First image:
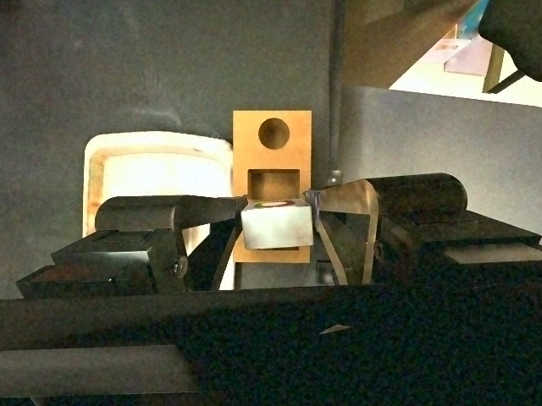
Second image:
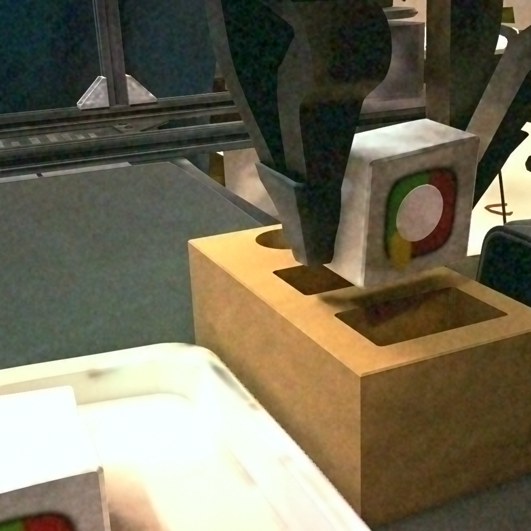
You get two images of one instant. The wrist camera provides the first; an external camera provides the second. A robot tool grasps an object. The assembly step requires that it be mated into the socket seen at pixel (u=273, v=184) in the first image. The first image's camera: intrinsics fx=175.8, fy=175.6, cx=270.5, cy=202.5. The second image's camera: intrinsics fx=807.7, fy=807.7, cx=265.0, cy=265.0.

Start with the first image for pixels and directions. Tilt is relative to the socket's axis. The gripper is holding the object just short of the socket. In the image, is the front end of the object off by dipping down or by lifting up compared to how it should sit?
up
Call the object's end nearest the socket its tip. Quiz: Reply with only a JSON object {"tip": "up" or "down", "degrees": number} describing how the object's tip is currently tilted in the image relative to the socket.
{"tip": "up", "degrees": 5.7}
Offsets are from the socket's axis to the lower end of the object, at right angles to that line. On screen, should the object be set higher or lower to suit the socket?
higher
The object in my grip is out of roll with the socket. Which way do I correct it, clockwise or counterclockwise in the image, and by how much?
Clockwise, by 5.5°.
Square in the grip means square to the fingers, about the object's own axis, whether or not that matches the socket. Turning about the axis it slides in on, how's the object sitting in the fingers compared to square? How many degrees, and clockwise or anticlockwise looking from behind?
2.0 degrees anticlockwise
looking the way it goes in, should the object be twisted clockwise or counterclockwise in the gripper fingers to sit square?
clockwise
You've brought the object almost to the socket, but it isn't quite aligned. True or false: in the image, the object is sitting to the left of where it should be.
False
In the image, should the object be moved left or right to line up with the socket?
Left
